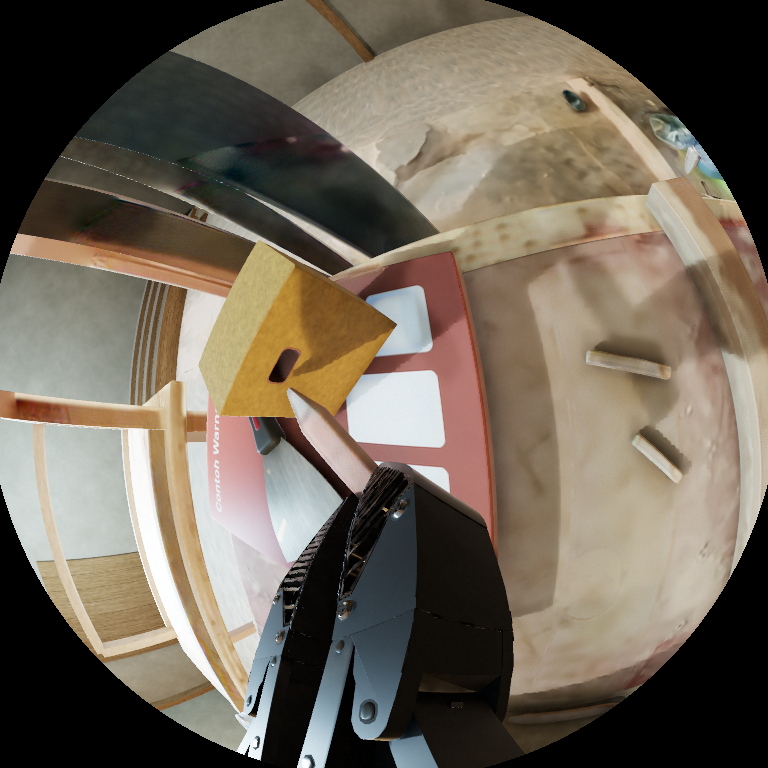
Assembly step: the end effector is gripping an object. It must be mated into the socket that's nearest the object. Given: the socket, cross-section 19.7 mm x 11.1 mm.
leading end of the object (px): [288, 389]
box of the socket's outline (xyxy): [269, 349, 299, 382]
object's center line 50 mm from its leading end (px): [353, 466]
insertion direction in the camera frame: [-0.66, -0.61, 0.44]
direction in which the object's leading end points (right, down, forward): [-0.68, -0.67, 0.29]

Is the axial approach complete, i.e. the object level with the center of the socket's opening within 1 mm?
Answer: no
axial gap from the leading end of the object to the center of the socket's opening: 6.7 mm
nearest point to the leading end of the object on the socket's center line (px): [290, 374]
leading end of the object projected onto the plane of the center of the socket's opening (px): [282, 381]

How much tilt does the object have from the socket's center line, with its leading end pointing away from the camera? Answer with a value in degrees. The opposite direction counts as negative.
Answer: -9

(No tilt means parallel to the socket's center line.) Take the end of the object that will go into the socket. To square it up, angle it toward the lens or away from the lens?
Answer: Away from the lens

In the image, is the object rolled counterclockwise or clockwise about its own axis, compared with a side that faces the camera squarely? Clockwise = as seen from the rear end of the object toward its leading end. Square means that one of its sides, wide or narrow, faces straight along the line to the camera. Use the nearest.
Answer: counterclockwise

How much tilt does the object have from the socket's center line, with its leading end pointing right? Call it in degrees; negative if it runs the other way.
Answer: -1

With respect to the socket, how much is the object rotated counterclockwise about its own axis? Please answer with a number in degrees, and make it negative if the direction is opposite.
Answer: 2

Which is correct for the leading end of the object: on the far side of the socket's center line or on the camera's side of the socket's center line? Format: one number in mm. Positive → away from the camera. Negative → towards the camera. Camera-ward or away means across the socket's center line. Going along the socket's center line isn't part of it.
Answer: 8.1

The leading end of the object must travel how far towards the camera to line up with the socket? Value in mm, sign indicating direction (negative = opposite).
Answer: 8.1

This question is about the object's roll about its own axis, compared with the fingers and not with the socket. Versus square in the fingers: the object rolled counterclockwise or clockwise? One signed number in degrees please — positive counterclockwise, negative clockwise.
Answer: 4
